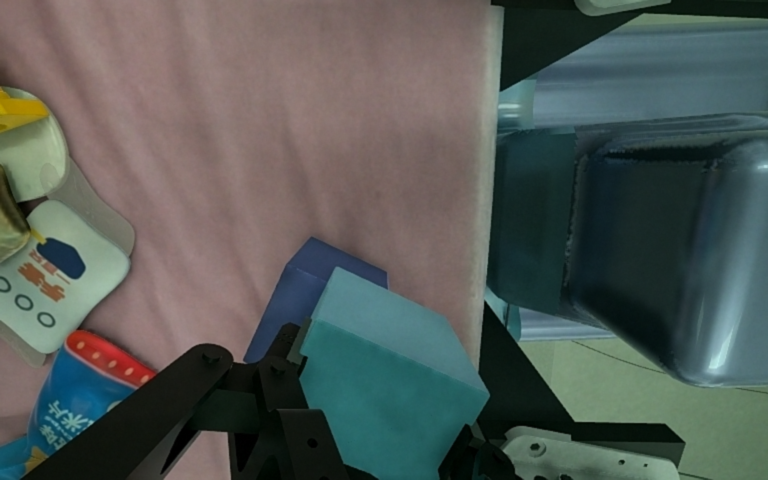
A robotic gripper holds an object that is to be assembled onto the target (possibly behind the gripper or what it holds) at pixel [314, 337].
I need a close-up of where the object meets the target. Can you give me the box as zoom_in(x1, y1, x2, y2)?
zoom_in(140, 10, 610, 480)
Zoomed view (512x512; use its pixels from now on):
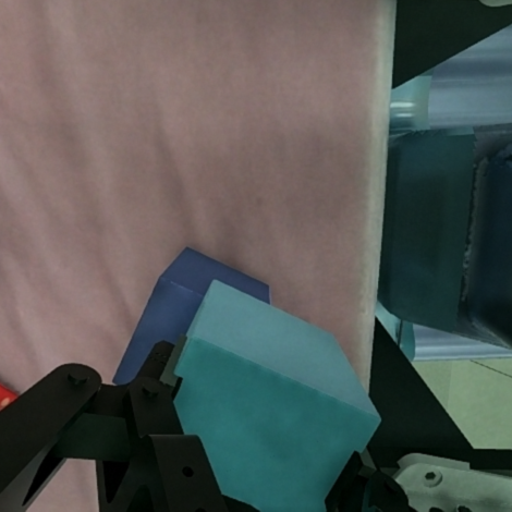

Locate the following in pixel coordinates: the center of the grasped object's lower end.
(245, 363)

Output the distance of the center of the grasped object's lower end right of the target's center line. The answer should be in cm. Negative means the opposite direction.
+3.01

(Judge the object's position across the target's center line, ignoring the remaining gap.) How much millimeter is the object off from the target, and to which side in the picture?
30.1 mm to the right

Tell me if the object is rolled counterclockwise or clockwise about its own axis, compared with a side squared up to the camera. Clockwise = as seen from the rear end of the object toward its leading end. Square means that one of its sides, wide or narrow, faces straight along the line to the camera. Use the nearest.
clockwise

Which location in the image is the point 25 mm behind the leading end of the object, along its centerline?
(245, 389)

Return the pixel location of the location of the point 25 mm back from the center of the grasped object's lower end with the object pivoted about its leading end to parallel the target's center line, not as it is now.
(243, 393)

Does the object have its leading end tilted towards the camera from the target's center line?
no

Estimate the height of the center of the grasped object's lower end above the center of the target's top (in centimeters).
0.63

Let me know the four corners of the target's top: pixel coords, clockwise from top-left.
(158, 275), (273, 328), (218, 427), (110, 383)

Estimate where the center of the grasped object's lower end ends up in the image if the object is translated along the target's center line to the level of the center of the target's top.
(246, 356)

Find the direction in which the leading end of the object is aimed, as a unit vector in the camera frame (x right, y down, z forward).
[-0.05, -0.18, 0.98]

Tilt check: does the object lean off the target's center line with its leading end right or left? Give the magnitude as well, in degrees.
1° left

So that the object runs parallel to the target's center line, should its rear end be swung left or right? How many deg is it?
1° left

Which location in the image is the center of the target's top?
(190, 356)

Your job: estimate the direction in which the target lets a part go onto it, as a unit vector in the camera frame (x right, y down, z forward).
[-0.01, -0.25, 0.97]
